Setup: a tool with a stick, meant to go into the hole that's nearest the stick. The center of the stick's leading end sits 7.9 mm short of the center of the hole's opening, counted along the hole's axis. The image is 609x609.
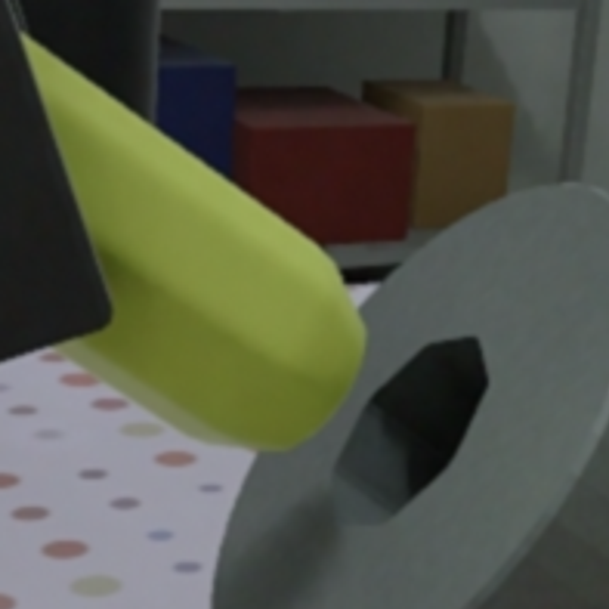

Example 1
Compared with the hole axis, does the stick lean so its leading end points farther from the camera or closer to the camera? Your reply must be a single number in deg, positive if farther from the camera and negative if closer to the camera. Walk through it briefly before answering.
Leading end at (324, 390)
20 mm back along its center line: (130, 258)
If it were straight, that would be at (138, 254)
The difference has a component of 4.3 px farther from the camera
At about 3.42 px/mm, that's 4.3 / 3.42 = 1.3 mm
Its back end leans asin(1.3 / 20) = 4° that way, so its leading end points closer to the camera
Final answer: -4

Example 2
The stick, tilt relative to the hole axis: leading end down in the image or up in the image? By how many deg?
Up, 2 degrees

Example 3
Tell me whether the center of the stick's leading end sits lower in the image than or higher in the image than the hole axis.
Lower

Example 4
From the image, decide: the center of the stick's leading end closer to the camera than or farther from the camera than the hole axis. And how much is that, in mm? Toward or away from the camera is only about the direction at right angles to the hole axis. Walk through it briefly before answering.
Leading end at (324, 390), hole at (406, 430)
Gap along the axis ≈ 7.9 mm
Pushed straight in, it lands at (392, 440)
Its miss has a component of 5.9 px farther from the camera
Scale that way ≈ 5.12 px/mm
Offset = 5.9 / 5.12 = 1.2 mm
Final answer: Farther, 1.2 mm

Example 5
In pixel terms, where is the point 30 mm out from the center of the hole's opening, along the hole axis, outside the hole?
(131, 227)

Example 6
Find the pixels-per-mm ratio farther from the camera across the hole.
5.2

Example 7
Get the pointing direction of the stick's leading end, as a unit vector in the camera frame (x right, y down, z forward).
[0.76, 0.54, 0.34]

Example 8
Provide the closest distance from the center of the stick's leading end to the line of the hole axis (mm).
1.8 mm
